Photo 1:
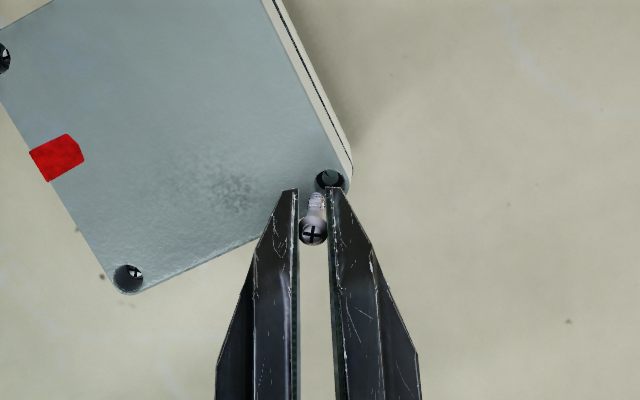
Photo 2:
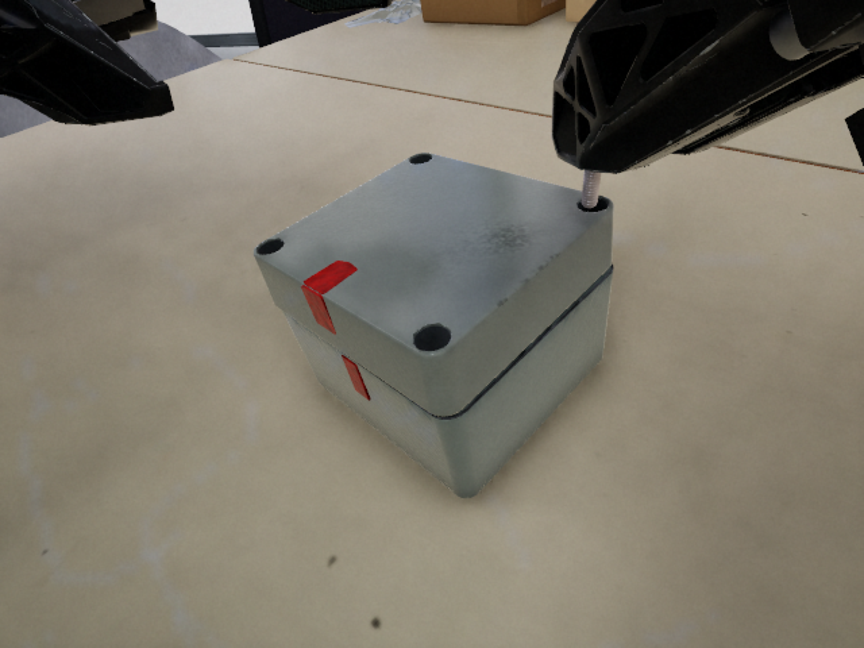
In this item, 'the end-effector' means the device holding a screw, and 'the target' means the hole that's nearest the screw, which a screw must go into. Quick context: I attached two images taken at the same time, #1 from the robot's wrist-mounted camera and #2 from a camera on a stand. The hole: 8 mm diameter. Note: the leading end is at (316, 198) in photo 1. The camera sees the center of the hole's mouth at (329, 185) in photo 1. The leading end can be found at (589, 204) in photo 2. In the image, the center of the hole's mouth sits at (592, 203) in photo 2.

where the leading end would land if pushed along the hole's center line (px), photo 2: (588, 212)
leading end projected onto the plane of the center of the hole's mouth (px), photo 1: (317, 196)
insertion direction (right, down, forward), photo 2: [0.16, 0.74, 0.66]

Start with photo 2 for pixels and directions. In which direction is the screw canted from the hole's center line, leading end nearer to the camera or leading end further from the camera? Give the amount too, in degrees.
3.7° further
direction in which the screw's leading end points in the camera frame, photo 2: [0.13, 0.69, 0.71]
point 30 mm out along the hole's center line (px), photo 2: (598, 88)

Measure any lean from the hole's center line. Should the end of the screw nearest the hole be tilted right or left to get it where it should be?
right

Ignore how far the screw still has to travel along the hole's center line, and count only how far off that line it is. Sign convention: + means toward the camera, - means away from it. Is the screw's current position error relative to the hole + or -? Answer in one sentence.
The error is +.

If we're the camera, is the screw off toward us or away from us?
toward us
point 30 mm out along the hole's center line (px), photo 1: (325, 217)
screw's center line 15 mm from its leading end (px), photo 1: (314, 219)

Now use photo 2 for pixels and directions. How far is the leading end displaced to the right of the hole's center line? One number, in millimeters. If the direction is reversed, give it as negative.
-0.9

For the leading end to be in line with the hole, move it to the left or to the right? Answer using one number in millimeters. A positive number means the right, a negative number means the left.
0.9
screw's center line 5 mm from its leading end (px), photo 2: (590, 188)
